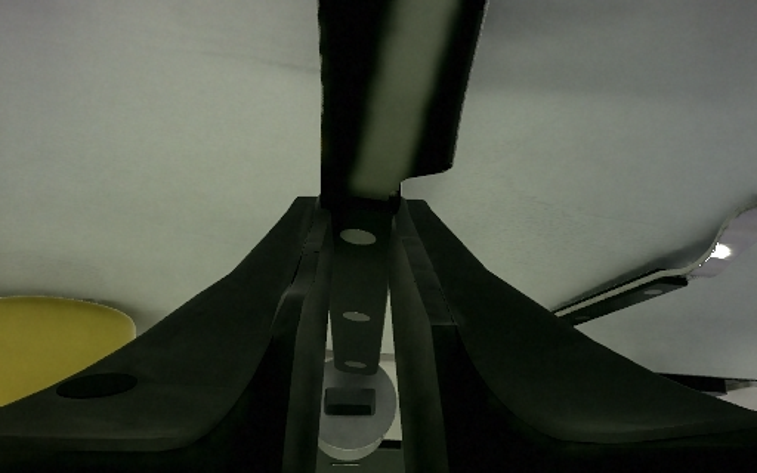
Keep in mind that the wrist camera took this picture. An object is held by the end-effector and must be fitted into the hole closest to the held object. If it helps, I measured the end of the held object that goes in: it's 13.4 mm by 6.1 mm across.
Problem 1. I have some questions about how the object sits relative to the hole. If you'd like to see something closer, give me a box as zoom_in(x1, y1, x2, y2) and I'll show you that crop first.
zoom_in(270, 290, 440, 460)
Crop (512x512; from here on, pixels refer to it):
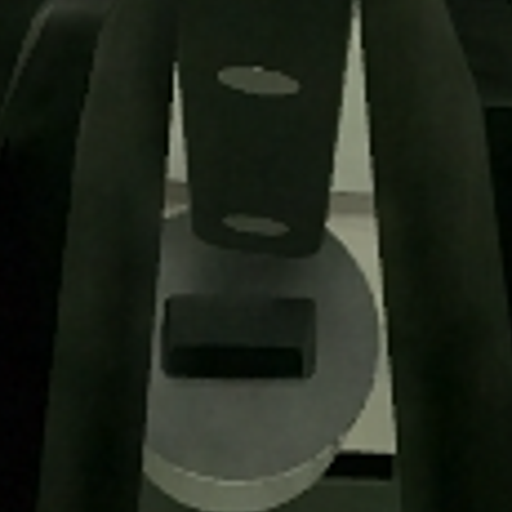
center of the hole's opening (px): [239, 336]
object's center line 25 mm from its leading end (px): [262, 163]
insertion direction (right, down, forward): [-0.05, 0.35, 0.94]
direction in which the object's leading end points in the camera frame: [-0.04, 0.40, 0.91]
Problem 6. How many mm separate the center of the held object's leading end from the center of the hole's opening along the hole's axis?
Can't tell exactly when looking along the axis: about 0 to 15 mm. A side view would help.
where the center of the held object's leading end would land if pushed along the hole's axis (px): [259, 232]
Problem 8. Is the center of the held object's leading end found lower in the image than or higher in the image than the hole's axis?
higher
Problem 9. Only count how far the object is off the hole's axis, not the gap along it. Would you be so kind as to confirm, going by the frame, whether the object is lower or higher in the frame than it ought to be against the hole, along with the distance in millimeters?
Higher, 10.6 mm
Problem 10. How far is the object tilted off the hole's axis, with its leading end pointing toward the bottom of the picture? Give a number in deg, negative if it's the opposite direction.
+3
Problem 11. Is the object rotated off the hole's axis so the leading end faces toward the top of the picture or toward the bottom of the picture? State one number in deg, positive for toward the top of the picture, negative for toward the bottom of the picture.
-3
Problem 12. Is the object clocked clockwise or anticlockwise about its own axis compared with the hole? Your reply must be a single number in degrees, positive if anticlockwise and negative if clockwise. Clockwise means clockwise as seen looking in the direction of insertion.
-7
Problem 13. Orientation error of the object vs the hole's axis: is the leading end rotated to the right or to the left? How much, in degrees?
1° right
